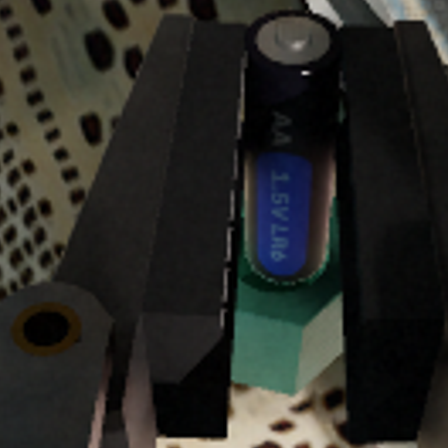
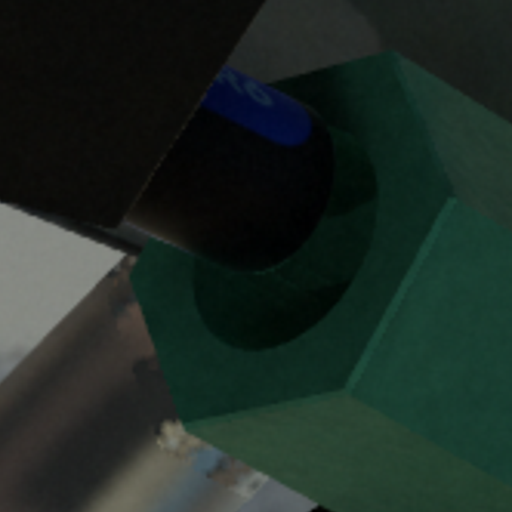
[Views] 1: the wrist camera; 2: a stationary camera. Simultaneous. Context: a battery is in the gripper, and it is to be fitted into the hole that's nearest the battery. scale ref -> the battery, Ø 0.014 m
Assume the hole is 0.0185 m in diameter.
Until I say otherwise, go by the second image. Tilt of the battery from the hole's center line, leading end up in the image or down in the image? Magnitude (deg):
4° up
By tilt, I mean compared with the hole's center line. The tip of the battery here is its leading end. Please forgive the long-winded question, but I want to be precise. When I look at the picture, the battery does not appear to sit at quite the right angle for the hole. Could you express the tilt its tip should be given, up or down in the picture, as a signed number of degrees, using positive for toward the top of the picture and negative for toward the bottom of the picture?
-4°
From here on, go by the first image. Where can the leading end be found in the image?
[286, 252]
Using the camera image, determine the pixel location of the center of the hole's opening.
[277, 248]
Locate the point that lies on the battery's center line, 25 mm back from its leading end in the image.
[289, 157]
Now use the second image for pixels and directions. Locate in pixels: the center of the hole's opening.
[284, 237]
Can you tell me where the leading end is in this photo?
[272, 190]
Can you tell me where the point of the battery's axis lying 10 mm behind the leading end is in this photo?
[180, 146]
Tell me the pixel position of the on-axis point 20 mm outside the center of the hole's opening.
[105, 132]
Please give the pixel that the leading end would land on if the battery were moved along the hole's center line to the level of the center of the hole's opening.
[294, 204]
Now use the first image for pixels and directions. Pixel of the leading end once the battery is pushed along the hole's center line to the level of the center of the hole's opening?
[285, 259]
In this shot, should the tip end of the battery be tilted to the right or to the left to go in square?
It should be tilted to the left.
